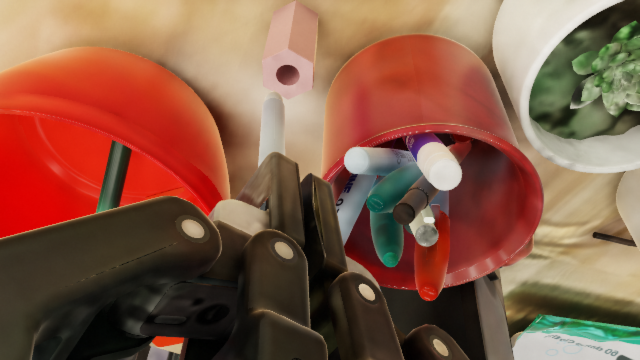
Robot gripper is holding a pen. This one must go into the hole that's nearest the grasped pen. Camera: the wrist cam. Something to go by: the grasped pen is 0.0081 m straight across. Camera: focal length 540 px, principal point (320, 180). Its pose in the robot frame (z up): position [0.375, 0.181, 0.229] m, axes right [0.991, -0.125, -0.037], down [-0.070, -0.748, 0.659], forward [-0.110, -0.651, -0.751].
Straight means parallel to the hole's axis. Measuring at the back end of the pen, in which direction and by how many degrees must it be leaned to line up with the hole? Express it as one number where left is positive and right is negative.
+4°

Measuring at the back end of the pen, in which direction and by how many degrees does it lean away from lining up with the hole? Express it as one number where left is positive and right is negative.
-4°

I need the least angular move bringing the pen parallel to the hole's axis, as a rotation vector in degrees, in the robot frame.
[6, -6, 0]

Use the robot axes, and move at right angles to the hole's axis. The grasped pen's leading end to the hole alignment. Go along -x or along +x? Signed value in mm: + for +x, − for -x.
+4.7
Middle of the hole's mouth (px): (287, 75)
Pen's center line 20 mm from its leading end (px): (273, 115)
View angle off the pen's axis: 25°
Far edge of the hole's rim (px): (286, 85)
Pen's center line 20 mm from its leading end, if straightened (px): (268, 121)
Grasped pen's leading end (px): (274, 90)
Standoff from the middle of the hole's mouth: 9.1 mm

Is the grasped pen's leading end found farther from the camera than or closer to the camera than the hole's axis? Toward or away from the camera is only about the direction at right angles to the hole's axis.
Farther

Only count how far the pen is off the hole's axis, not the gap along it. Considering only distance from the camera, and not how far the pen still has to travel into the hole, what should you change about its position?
Move it closer to the camera

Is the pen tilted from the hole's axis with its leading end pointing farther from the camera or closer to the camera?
Farther

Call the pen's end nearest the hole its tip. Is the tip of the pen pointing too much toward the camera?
No
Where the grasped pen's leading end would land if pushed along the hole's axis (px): (276, 78)
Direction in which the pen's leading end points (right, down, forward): [-0.06, -0.57, 0.82]
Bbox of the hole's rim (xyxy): [276, 64, 299, 85]
